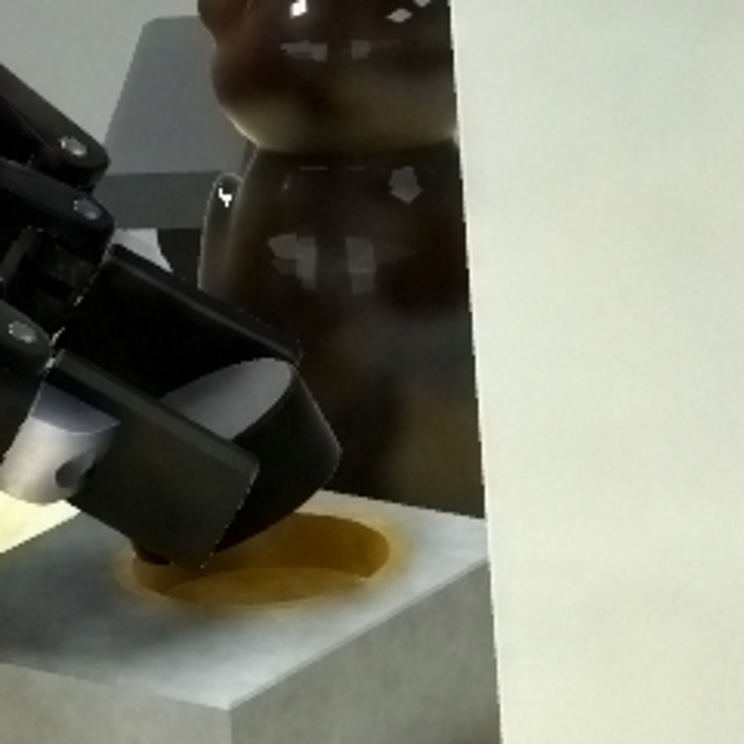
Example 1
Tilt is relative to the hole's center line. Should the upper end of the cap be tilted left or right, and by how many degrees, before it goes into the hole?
Right, 23 degrees
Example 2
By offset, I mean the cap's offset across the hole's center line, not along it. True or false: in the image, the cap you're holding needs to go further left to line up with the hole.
False
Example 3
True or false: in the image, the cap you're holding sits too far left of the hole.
True
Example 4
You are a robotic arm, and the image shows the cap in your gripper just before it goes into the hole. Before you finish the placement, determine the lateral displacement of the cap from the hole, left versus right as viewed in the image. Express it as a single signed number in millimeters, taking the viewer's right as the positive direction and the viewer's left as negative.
-3 mm
